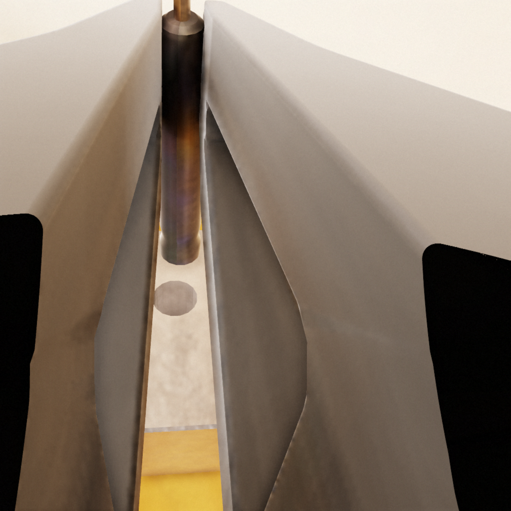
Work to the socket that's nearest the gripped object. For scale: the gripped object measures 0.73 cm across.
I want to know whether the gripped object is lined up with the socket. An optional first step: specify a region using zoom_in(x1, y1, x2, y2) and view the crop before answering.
zoom_in(60, 100, 290, 330)
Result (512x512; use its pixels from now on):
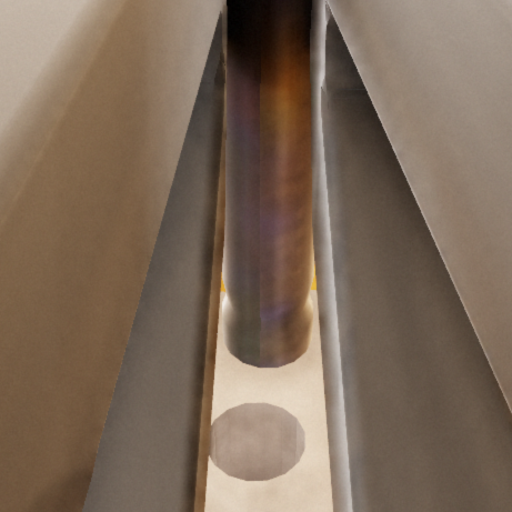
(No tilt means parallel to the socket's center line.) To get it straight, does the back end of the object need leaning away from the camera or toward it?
Away from the camera
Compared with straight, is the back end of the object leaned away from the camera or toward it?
Toward the camera
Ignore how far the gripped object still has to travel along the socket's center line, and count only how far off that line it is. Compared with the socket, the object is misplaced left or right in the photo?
Right
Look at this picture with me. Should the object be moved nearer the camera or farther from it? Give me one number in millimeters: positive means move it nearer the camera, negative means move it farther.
+1.0 mm
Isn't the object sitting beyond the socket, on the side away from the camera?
Yes
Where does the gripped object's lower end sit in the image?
(267, 338)
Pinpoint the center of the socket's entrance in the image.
(256, 440)
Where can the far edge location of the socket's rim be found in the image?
(256, 402)
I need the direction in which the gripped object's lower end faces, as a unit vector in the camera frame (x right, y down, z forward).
[-0.10, 0.62, 0.78]
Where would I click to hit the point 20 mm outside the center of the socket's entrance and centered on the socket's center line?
(254, 285)
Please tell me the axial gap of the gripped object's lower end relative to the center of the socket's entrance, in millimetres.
12.6
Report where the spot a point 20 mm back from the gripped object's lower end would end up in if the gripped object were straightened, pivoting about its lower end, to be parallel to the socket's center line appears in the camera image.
(267, 152)
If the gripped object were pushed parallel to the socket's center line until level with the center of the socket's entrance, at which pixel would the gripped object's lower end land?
(267, 431)
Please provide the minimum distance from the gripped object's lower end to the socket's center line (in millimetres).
1.4
